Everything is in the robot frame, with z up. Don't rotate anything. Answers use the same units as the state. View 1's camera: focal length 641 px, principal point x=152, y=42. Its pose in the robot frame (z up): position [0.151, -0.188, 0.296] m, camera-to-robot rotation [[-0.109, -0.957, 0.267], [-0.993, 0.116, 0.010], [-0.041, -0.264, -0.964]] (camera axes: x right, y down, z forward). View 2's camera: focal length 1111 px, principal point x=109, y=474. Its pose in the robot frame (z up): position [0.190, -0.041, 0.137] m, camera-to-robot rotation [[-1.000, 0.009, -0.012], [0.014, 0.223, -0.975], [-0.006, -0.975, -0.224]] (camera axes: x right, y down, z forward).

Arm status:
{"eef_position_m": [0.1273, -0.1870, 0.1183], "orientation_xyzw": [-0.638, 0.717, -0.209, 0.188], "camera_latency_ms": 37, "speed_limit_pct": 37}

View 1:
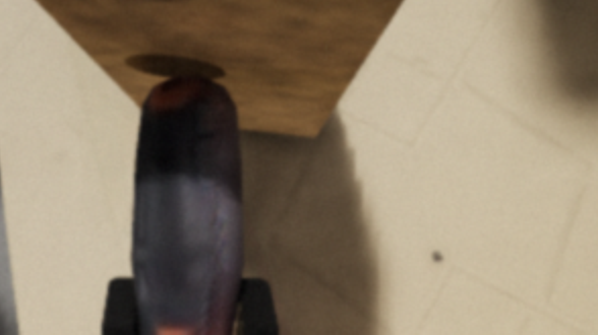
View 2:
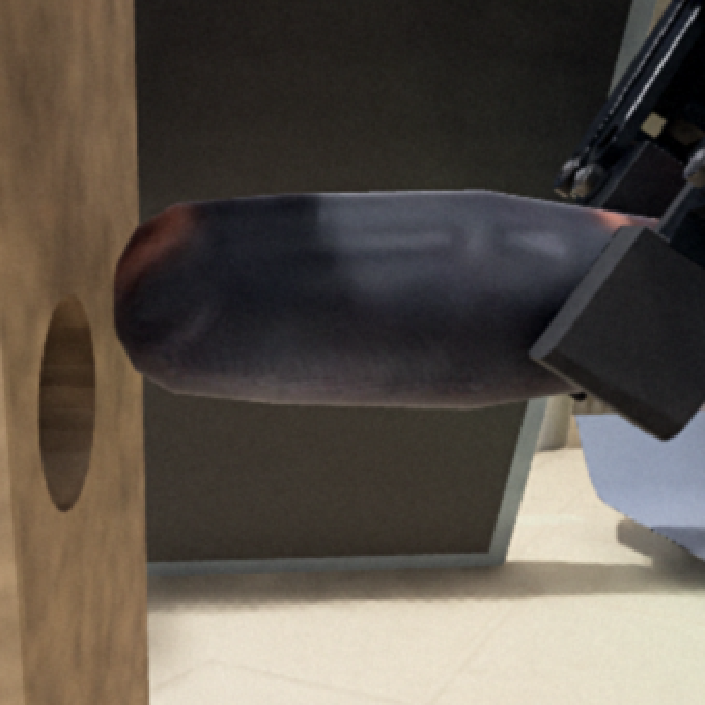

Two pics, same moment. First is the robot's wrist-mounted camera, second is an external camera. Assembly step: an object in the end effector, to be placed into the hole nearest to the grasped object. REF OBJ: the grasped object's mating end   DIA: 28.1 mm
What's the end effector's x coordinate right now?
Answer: 0.1273
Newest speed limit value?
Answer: 37%
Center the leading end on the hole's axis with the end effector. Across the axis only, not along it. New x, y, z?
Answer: [0.1284, -0.1827, 0.1045]
